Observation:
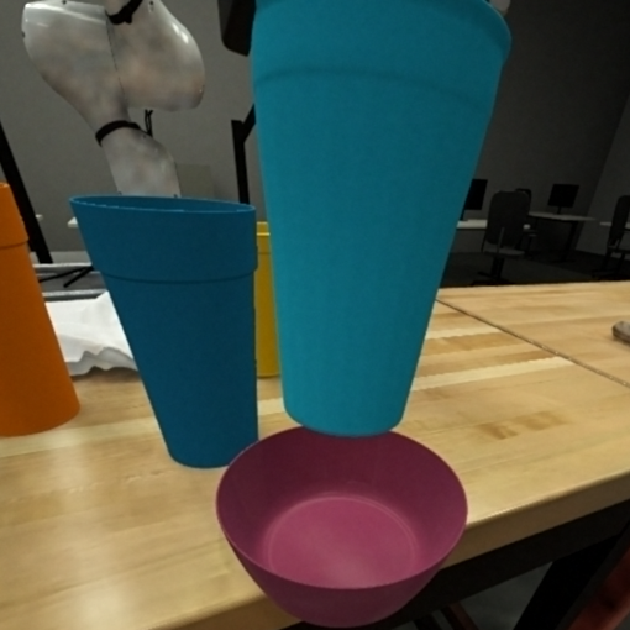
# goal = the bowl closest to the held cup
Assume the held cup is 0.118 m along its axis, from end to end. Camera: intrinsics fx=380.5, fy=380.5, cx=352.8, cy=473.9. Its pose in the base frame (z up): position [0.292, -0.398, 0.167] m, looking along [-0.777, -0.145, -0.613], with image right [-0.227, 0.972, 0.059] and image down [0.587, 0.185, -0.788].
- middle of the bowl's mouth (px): x=344, y=485
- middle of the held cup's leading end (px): x=343, y=412
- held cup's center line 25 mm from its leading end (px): x=348, y=357
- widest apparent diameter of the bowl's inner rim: 247 px
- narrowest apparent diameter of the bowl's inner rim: 161 px
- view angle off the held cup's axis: 66.9 deg
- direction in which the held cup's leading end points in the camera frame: [-0.10, 0.84, 0.53]
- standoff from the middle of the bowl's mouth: 33.7 mm
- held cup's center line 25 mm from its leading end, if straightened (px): x=346, y=359
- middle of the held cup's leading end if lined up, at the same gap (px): x=347, y=425
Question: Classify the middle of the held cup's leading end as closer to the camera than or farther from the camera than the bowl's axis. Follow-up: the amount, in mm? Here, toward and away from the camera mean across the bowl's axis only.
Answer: 11.4 mm farther
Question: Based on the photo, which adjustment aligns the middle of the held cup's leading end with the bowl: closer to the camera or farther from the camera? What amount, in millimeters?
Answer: 11.4 mm closer
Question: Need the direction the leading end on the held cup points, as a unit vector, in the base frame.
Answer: [0.10, -0.02, -0.99]
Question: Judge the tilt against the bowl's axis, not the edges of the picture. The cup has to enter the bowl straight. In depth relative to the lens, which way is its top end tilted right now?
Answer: Away from the lens
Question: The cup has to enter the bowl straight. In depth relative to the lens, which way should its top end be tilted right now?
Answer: Toward the lens
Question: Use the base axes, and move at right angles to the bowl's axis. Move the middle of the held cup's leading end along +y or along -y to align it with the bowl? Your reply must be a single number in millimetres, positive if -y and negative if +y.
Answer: -4.4
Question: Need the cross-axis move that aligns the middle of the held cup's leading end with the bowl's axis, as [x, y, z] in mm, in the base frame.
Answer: [10.7, 4.4, 0.0]
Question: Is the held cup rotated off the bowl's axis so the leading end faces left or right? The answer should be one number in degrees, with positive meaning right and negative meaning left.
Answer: -2.2
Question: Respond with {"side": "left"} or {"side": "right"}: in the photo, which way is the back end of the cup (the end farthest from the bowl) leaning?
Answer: {"side": "right"}
